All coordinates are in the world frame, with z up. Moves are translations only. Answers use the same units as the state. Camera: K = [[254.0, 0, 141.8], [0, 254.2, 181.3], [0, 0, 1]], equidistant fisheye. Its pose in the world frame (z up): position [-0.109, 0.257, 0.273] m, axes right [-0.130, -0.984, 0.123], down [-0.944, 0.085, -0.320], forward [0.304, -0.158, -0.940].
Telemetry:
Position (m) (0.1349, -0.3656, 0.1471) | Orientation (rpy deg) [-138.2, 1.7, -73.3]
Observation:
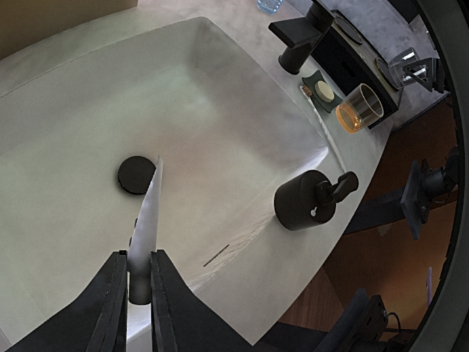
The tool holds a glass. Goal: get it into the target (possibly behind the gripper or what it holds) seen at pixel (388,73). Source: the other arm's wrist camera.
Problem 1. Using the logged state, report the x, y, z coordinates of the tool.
(0.1349, -0.3656, 0.1471)
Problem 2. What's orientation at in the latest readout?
[-138.2, 1.7, -73.3]
